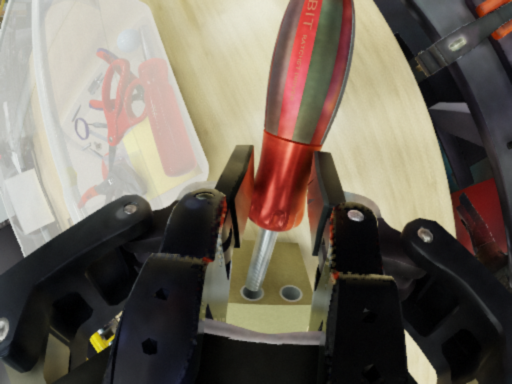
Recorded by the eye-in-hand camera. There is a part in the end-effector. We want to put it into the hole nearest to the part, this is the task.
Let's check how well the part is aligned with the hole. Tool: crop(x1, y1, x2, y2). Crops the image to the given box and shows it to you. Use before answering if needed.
crop(210, 230, 310, 330)
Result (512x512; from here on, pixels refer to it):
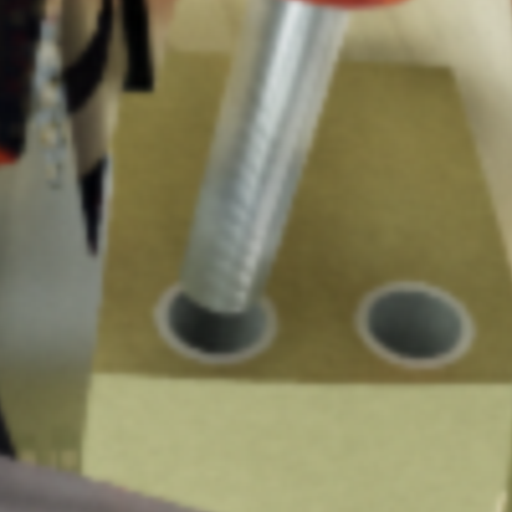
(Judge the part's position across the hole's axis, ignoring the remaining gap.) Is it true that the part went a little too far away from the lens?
No
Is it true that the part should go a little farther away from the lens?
Yes
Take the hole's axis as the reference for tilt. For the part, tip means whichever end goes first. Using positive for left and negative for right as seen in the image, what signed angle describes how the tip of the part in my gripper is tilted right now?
6°
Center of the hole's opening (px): [216, 318]
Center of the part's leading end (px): [221, 284]
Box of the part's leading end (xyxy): [178, 253, 263, 316]
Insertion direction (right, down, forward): [-0.10, 0.92, 0.39]
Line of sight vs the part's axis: 43 degrees
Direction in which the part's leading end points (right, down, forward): [-0.19, 0.88, 0.43]
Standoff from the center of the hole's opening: 0.0077 m
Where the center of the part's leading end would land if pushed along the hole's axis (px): [215, 327]
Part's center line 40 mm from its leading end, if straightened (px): [255, 5]
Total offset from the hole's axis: 0.0016 m
